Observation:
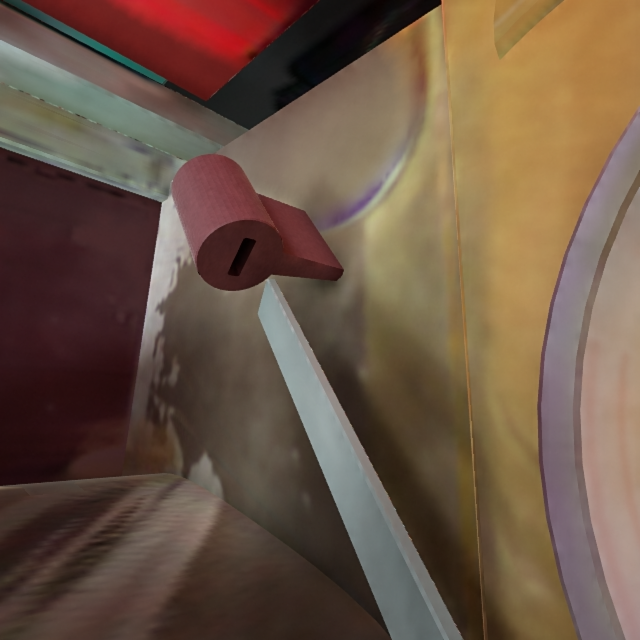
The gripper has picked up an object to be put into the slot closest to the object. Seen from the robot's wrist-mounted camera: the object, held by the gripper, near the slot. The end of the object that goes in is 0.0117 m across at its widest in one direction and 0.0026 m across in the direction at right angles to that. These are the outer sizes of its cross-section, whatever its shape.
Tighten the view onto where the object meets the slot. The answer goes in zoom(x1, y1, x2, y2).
zoom(160, 200, 370, 410)
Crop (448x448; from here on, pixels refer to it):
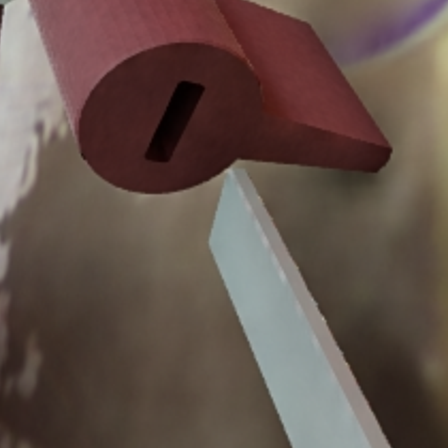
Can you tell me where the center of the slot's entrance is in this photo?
(173, 123)
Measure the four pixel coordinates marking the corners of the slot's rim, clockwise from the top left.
(179, 79), (206, 85), (168, 163), (142, 159)
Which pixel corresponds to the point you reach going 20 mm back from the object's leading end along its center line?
(270, 302)
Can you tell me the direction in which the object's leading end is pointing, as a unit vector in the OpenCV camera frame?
[-0.34, -0.57, 0.75]
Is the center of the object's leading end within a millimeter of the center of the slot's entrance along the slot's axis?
No
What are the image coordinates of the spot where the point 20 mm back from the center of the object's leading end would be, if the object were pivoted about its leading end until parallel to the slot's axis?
(281, 323)
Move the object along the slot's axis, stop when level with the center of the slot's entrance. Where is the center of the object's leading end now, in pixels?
(201, 153)
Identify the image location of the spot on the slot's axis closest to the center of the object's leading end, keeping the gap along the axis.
(198, 176)
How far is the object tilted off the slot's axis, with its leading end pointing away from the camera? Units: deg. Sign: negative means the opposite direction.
11.3
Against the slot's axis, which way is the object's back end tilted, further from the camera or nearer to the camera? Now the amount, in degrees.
11.3 deg nearer
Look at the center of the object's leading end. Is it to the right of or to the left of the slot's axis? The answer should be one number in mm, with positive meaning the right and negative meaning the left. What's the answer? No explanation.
1.7
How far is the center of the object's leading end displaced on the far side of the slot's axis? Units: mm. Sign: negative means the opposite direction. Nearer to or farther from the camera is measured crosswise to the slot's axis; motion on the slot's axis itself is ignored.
6.9
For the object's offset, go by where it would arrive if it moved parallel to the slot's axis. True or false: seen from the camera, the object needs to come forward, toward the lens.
True
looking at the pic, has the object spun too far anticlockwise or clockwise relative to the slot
anticlockwise
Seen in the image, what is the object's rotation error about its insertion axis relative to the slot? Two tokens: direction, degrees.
anticlockwise 8.6
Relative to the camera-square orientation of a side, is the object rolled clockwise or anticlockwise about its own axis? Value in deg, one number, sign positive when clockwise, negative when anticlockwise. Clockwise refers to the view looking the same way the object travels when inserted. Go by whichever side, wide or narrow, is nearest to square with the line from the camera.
34.0
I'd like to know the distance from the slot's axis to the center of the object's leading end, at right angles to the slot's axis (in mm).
7.1
